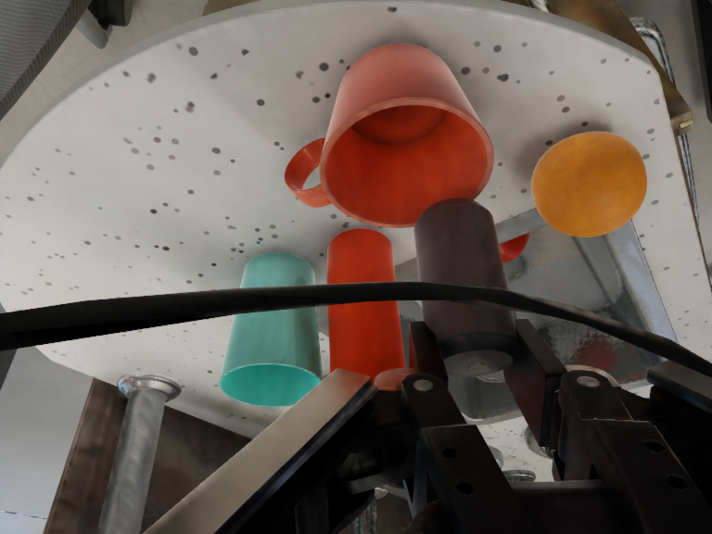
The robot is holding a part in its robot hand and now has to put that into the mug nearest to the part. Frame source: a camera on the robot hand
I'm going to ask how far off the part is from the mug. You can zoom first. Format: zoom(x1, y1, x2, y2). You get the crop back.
zoom(190, 0, 620, 430)
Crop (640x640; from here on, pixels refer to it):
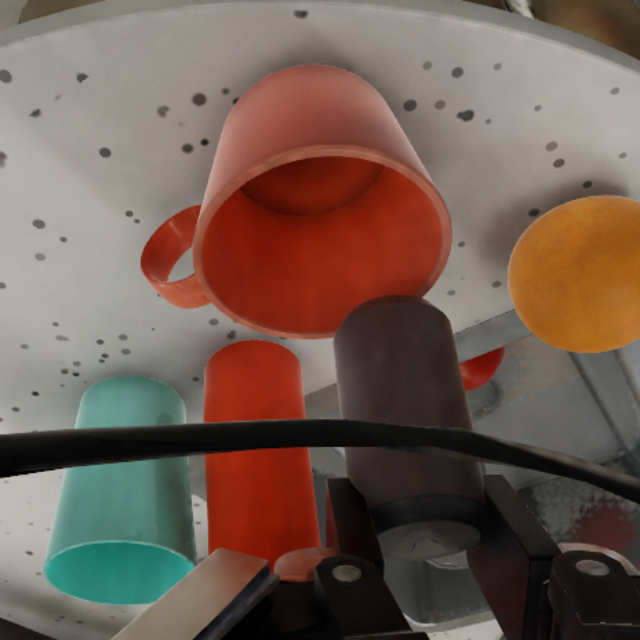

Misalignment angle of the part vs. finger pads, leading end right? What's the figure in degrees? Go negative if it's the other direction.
-1

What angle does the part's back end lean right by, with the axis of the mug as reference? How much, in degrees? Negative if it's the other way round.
-1

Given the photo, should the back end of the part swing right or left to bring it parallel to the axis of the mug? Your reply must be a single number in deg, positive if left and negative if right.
-1

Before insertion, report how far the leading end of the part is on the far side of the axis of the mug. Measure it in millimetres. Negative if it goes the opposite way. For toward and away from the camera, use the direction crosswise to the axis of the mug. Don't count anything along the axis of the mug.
19.2

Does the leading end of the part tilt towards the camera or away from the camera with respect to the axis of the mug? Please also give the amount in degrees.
Towards, 6°

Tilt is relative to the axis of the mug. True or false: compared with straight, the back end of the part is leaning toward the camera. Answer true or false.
false

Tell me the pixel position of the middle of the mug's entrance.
(321, 256)

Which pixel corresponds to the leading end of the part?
(389, 324)

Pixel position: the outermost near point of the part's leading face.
(386, 292)

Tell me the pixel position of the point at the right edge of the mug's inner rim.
(442, 234)

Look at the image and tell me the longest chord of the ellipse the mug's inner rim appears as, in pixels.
241 px

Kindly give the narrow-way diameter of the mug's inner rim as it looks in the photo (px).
177 px

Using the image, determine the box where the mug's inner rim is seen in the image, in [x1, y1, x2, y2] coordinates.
[202, 155, 441, 334]

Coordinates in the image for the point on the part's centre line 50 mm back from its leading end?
(420, 522)

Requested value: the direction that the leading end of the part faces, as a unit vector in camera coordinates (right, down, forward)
[-0.03, -0.85, 0.52]

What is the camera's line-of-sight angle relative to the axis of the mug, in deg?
43°

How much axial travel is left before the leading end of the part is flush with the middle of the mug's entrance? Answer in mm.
6.7 mm

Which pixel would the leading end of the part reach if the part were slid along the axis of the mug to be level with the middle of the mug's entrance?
(385, 304)
